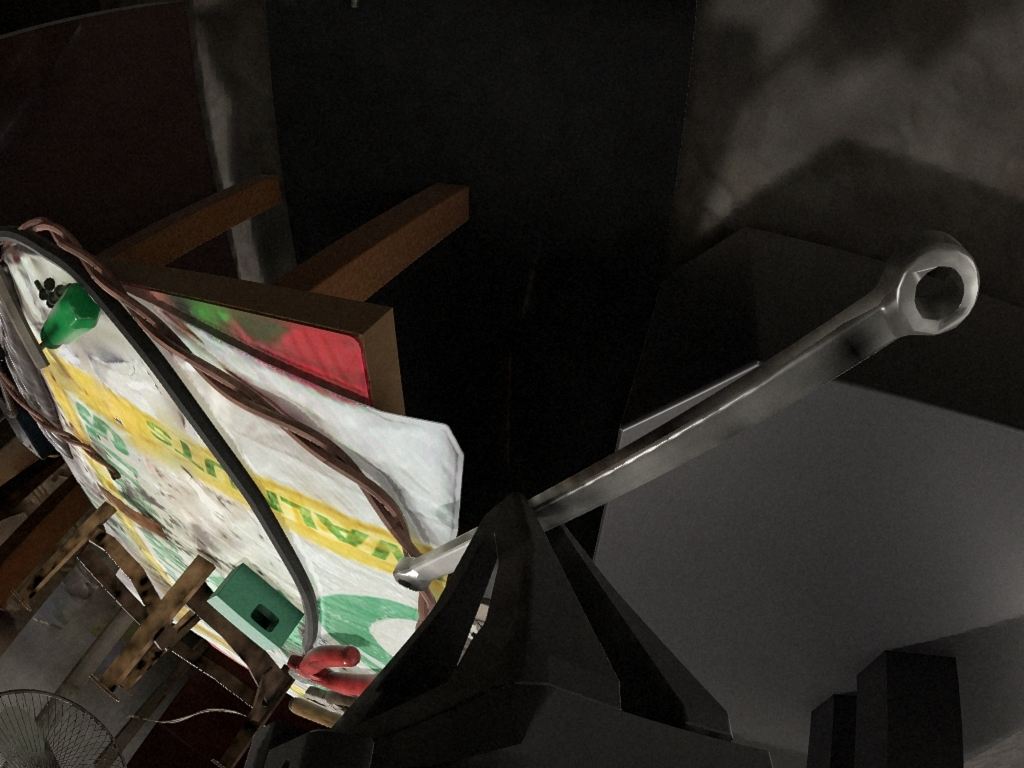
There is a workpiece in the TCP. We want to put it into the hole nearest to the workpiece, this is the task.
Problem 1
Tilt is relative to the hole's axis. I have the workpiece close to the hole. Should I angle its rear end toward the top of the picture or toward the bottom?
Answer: Bottom

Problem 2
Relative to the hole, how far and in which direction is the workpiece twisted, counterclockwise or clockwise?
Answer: It's twisted 5.7° counterclockwise.

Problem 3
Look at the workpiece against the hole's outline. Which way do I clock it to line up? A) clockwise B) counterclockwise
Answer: A

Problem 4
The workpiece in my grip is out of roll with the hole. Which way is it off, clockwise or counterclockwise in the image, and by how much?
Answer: Counterclockwise, by 5.7°.

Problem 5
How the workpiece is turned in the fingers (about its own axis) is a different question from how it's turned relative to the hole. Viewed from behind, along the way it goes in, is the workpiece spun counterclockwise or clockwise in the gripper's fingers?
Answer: clockwise

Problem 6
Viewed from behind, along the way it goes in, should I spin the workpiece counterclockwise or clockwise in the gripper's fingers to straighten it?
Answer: counterclockwise
